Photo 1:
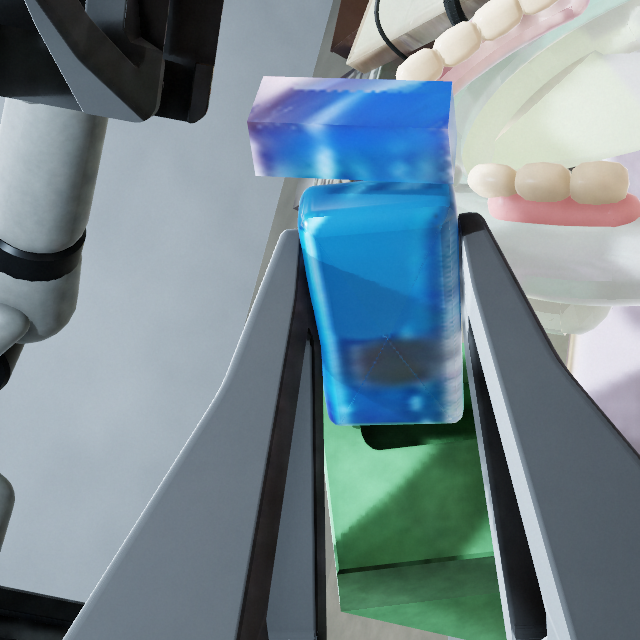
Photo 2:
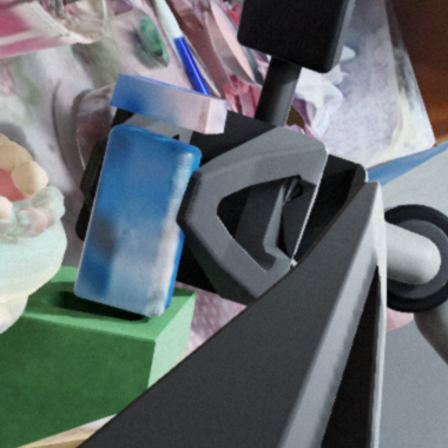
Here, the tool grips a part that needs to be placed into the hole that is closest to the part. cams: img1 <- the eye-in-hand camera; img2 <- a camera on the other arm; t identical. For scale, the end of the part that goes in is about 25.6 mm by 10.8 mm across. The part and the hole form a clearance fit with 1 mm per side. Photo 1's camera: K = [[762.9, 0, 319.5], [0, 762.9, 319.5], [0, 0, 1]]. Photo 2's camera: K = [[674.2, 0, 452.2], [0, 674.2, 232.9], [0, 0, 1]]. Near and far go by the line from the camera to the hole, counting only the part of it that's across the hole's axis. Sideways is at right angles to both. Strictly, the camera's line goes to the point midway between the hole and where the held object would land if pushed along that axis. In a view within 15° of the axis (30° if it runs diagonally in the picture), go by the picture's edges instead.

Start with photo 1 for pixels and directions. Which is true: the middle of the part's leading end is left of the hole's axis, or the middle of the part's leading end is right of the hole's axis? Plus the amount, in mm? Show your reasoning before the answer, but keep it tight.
Leading end at [394, 407], hole at [430, 414]
Gap along the axis ≈ 2.0 mm
Pushed straight in, it lands at [394, 412]
Its miss has a component of 36.2 px left
Scale that way ≈ 5.22 px/mm
Offset = 36.2 / 5.22 = 6.9 mm
Final answer: 6.9 mm left
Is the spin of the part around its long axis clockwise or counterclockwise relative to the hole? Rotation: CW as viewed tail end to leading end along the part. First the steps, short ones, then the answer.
Across its leading end, its midline runs from [330, 408] to [459, 406]
Matched to the hole, that would run from [330, 415] to [458, 399]
So it's rolled about 8° clockwise
Final answer: clockwise
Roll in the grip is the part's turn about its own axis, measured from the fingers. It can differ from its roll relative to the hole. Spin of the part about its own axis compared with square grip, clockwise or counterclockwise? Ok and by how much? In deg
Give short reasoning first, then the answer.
Across its leading end, its midline runs from [330, 408] to [459, 406]
Square in the fingers, that would run from [330, 409] to [459, 405]
So it's rolled about 1° clockwise
Final answer: 1° clockwise
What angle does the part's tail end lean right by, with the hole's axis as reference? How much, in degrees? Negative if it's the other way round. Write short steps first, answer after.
Leading end at [394, 407]
50 mm back along its center line: [393, 212]
If it were straight, that would be at [401, 214]
The difference has a component of 8.6 px left
At about 7.1 px/mm, that's 8.6 / 7.1 = 1.2 mm
Its tail end leans asin(1.2 / 50) = 1° that way, so its leading end points right
Final answer: -1
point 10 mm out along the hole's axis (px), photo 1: [433, 385]
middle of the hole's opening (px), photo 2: [96, 305]
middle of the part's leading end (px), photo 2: [120, 305]
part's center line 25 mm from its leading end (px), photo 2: [136, 223]
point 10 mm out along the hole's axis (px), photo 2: [102, 273]
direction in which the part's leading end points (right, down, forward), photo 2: [-0.27, 0.94, 0.19]
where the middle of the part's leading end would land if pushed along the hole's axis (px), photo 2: [119, 311]
